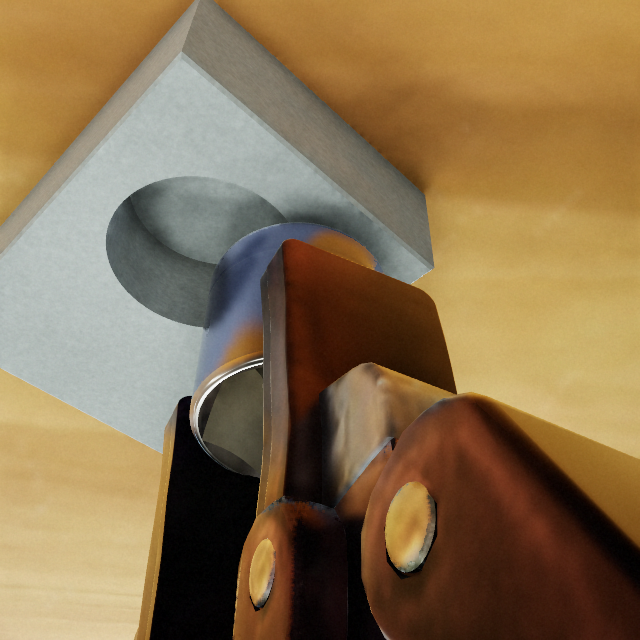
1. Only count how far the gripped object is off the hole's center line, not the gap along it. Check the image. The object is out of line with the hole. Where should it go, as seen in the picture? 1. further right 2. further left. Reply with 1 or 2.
2
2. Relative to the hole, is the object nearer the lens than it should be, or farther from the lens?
Farther
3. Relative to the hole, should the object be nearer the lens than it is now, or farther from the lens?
Nearer
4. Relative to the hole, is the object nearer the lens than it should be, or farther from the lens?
Farther
